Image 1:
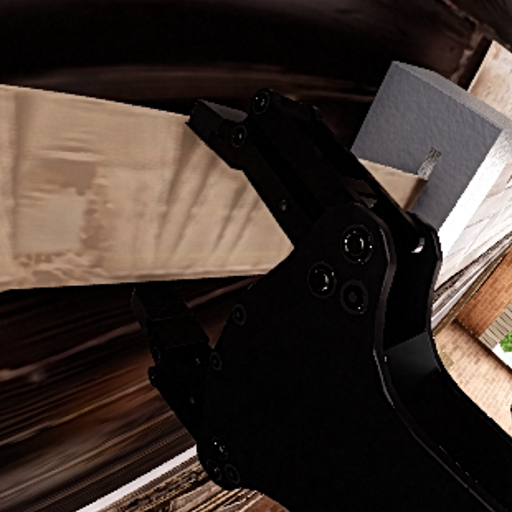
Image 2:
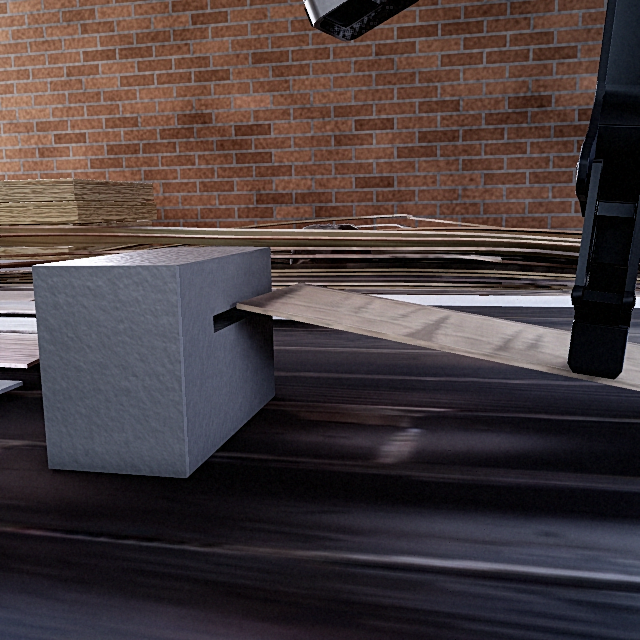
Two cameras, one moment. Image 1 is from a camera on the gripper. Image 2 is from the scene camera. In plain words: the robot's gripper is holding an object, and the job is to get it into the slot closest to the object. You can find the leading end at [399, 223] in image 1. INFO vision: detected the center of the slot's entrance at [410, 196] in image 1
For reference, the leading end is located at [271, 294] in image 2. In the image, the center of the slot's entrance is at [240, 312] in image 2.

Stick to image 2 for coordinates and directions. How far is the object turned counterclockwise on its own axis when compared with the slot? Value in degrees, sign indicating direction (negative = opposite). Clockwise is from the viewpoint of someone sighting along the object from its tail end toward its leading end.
3.0
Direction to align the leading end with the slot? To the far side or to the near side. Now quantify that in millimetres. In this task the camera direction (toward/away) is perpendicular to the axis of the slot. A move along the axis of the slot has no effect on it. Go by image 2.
12.6 mm to the near side
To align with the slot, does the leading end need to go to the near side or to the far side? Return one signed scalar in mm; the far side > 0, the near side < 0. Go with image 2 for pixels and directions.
-12.6
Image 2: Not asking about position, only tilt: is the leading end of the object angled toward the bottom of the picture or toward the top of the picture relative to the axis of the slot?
up
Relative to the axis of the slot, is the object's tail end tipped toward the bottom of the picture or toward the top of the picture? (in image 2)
down
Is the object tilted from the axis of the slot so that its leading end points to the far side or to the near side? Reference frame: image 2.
far side
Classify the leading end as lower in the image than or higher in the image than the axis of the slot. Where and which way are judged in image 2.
higher
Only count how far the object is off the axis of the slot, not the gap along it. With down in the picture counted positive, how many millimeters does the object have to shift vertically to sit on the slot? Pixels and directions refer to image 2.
8.7 mm
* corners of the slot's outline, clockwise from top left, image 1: [432, 146], [441, 153], [390, 241], [382, 234]
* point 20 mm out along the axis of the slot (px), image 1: [393, 201]
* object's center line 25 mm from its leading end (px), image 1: [377, 221]
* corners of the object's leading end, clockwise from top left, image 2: [236, 303], [300, 282], [299, 286], [236, 308]
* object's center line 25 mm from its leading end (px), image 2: [318, 303]
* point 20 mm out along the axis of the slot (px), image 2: [282, 313]
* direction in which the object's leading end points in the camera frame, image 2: [-0.91, -0.18, 0.38]
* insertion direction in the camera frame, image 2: [-0.98, -0.02, 0.22]
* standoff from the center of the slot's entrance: 10.9 mm
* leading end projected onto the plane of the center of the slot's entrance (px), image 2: [249, 294]
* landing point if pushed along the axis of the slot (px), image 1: [408, 220]
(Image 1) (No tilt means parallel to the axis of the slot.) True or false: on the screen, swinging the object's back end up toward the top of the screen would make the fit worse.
True
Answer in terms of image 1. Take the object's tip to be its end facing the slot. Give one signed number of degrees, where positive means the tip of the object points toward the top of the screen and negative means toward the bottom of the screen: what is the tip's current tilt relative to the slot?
-13.0
